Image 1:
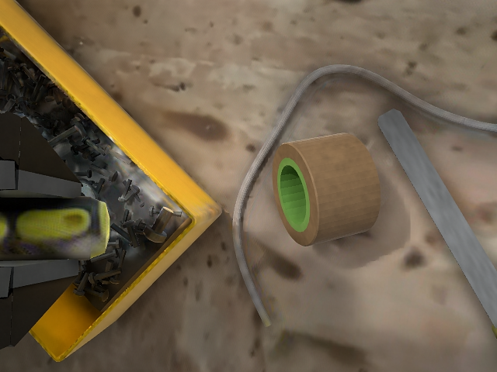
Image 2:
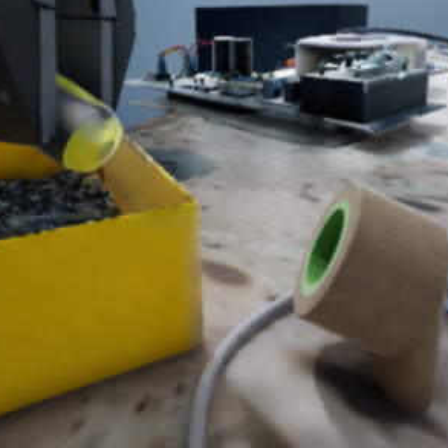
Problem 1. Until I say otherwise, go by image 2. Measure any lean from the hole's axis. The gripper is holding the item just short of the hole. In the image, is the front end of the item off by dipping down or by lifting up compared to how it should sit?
down
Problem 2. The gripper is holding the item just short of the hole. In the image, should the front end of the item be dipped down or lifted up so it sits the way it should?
up
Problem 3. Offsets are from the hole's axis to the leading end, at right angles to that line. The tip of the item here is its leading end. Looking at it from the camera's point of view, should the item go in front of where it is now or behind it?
front
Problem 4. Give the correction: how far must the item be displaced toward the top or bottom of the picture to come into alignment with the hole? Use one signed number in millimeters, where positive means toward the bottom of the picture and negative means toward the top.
-1.9 mm
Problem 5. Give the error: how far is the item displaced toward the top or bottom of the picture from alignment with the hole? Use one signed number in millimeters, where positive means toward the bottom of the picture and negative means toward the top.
+1.9 mm
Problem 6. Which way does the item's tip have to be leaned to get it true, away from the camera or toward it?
Away
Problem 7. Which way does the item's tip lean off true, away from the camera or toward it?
Toward
